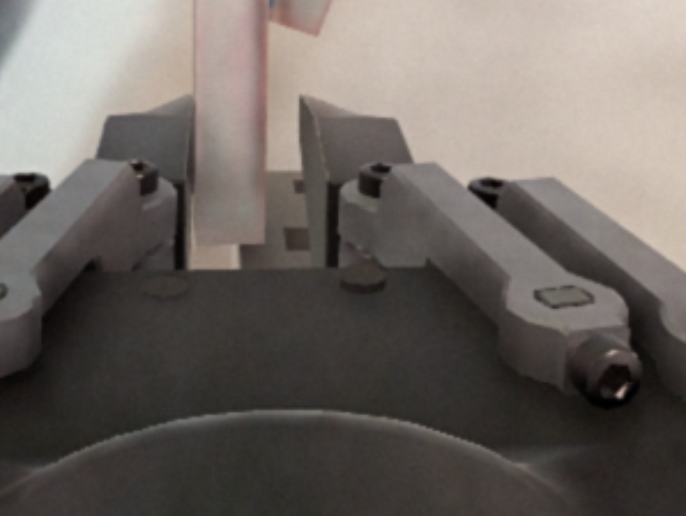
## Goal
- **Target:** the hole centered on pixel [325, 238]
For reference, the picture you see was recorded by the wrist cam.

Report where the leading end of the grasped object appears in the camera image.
(228, 233)
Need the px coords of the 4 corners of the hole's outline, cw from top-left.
(283, 227), (362, 227), (369, 250), (286, 250)
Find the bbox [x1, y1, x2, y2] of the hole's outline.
[283, 227, 369, 250]
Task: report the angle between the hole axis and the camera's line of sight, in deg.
68.7°
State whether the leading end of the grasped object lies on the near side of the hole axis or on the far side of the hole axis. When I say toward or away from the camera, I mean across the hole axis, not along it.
Near side
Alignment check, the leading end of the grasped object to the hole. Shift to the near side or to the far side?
Far side
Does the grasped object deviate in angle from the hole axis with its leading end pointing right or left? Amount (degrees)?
Right, 1.0°
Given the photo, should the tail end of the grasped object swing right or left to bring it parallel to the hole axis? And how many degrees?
Right, 1.0°
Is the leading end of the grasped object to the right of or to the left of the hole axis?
Left
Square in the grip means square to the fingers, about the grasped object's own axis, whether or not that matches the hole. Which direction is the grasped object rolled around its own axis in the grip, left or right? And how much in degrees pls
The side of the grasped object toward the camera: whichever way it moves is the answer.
Right, 5.0°
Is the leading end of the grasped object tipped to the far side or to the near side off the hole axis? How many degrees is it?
Far side, 7.4°
